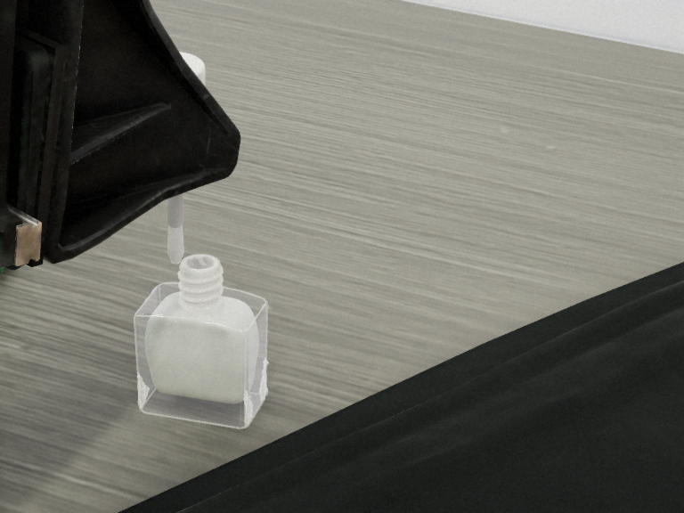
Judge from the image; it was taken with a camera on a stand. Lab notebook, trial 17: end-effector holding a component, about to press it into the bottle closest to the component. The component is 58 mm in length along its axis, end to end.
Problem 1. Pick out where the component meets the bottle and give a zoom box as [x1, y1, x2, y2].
[110, 160, 230, 280]
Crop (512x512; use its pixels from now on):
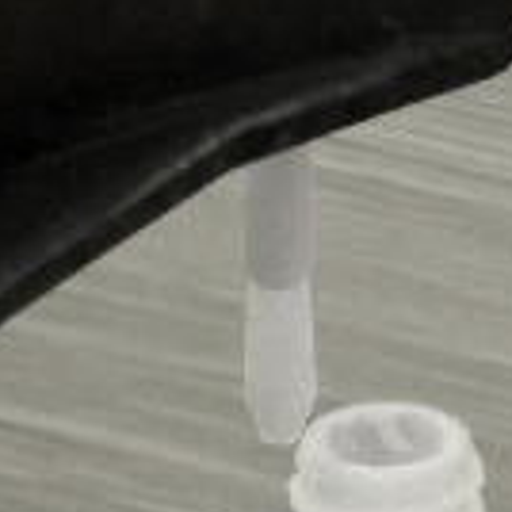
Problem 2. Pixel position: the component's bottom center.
[280, 436]
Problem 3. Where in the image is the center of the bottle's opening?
[385, 437]
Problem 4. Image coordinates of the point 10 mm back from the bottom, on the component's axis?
[278, 295]
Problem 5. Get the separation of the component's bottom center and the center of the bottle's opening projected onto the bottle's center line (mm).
1
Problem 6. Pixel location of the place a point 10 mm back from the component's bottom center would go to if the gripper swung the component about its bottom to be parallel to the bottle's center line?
[276, 289]
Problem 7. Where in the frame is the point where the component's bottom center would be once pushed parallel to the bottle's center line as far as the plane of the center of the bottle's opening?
[281, 447]
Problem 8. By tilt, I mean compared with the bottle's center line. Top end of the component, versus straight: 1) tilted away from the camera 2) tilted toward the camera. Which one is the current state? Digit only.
2
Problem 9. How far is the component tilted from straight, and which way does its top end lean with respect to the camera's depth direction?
5 degrees, top end toward the camera
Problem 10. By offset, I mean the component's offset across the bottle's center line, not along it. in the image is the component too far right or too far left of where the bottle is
too far left
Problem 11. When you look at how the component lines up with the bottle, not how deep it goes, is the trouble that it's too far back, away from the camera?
No
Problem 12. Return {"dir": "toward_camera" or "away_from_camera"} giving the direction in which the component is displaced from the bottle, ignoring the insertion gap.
{"dir": "toward_camera"}
